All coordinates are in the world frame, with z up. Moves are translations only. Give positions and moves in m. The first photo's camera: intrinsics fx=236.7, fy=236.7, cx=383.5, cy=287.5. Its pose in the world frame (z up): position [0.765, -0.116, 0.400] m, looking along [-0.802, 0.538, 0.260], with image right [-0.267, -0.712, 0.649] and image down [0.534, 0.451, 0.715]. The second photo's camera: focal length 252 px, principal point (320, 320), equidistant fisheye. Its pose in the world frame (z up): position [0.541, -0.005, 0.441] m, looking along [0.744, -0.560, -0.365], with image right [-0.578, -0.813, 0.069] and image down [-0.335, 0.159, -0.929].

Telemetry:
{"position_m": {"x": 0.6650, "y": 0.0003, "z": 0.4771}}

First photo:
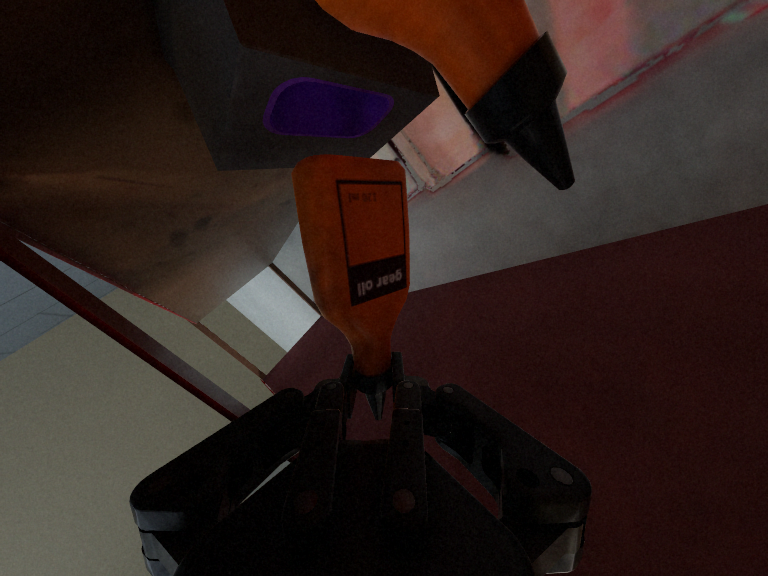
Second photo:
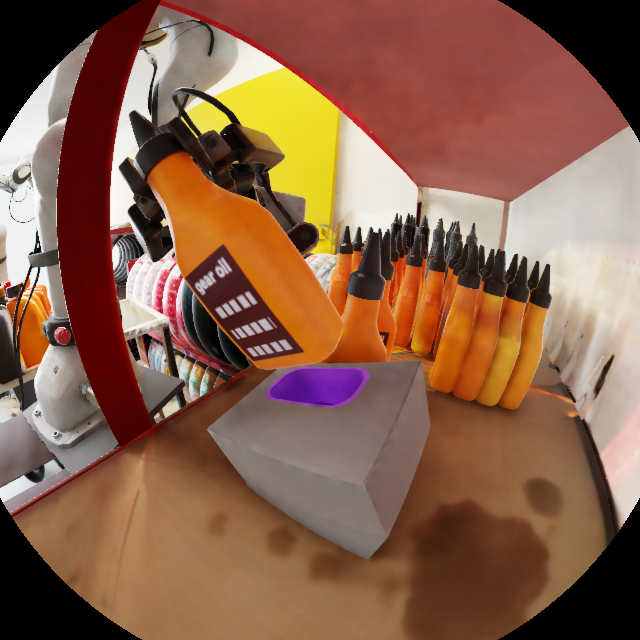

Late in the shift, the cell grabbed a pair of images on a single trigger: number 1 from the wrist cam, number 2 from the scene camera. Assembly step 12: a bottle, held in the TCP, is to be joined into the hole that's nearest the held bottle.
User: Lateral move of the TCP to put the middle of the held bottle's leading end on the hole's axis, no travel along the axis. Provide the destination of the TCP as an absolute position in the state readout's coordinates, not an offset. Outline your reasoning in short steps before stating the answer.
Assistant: Now at {"x": 0.6650, "y": 0.0003, "z": 0.4771}
Move by {"x": 0.0002, "y": 0.0001, "z": -0.0001}
x: 0.6650 + 0.0002 = 0.6652
y: 0.0003 + 0.0001 = 0.0004
z: 0.4771 - 0.0001 = 0.4770
=> {"x": 0.6652, "y": 0.0004, "z": 0.4770}
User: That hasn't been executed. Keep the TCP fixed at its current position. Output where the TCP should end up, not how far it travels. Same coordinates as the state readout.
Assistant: {"x": 0.6650, "y": 0.0003, "z": 0.4771}
